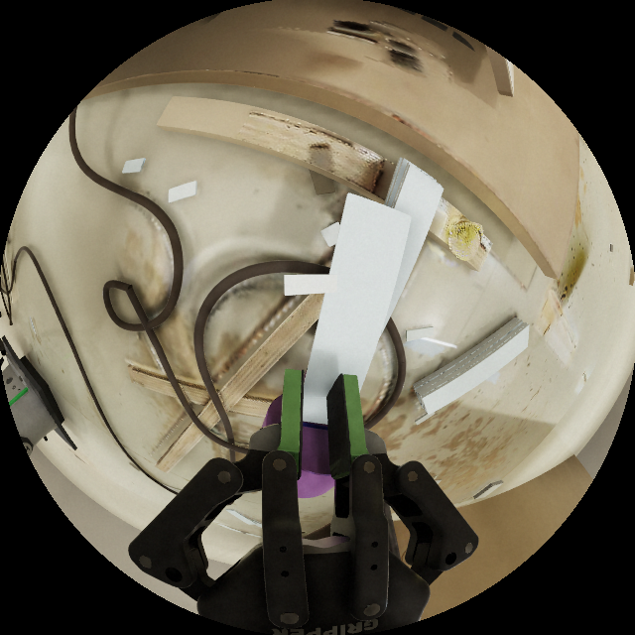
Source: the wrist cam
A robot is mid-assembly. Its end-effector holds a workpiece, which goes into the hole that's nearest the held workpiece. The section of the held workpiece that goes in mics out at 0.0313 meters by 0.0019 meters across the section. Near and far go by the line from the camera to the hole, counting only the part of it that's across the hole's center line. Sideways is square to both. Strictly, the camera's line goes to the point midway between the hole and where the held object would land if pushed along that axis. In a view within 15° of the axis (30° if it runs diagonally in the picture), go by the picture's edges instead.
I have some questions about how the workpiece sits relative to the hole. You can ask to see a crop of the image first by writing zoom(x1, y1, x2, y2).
zoom(230, 220, 470, 460)
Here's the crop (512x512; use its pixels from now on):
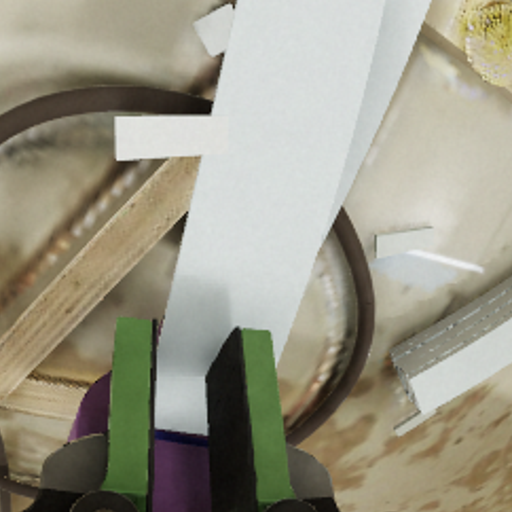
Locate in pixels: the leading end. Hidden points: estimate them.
[194, 432]
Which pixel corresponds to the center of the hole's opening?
[191, 441]
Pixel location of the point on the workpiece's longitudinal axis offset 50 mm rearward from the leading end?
[240, 272]
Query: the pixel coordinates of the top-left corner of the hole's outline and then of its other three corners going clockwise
[136, 427], [241, 445], [243, 451], [135, 434]
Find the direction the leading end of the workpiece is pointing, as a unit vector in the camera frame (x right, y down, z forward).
[-0.21, 0.95, 0.22]
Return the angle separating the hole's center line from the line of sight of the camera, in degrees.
42.4°
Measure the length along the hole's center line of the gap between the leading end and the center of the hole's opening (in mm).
1.8 mm
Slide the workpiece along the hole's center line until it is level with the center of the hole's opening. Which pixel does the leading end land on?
[191, 436]
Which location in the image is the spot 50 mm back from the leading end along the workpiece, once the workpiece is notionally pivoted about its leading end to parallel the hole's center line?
[275, 297]
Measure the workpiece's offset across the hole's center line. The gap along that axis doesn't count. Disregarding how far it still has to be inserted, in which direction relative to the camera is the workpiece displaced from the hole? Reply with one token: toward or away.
away
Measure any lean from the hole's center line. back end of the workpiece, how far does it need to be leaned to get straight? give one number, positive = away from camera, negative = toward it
-6.3°
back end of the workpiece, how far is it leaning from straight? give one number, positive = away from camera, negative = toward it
+6.3°
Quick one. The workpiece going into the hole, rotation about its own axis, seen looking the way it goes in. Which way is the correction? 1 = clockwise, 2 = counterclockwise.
2
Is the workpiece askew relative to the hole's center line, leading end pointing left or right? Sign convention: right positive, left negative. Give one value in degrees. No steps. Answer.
11.5
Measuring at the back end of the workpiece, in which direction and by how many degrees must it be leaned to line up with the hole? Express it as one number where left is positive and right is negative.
-11.5°
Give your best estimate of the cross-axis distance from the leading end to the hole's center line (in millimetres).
1.8 mm
